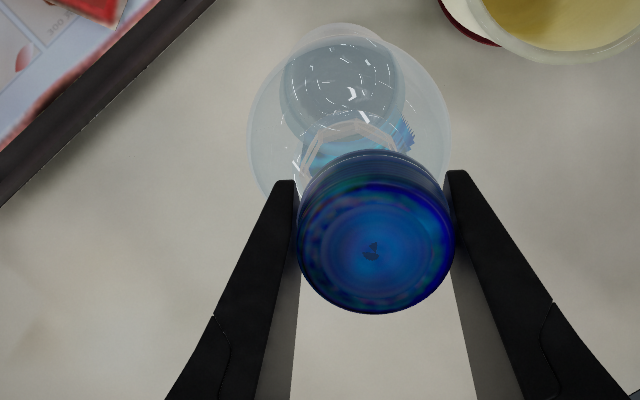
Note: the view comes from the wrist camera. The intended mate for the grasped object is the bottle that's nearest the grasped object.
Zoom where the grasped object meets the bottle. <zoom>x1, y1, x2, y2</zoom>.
<zoom>230, 100, 470, 340</zoom>
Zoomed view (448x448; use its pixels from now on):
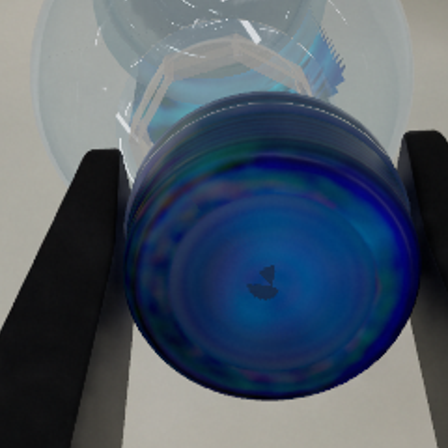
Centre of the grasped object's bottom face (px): [264, 217]
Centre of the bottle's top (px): [229, 149]
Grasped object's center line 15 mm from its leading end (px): [271, 283]
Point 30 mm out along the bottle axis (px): [239, 233]
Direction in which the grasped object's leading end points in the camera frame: [0.04, -0.44, 0.90]
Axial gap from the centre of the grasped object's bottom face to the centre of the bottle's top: 21 mm
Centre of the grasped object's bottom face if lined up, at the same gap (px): [235, 203]
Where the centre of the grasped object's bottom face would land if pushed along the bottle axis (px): [254, 162]
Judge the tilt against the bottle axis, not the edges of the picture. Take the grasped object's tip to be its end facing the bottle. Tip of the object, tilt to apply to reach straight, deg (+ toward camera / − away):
-6°
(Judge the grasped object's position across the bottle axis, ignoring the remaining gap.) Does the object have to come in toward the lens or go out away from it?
in
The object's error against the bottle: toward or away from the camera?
Away
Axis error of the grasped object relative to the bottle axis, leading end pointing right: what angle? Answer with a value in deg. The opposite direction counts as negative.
2
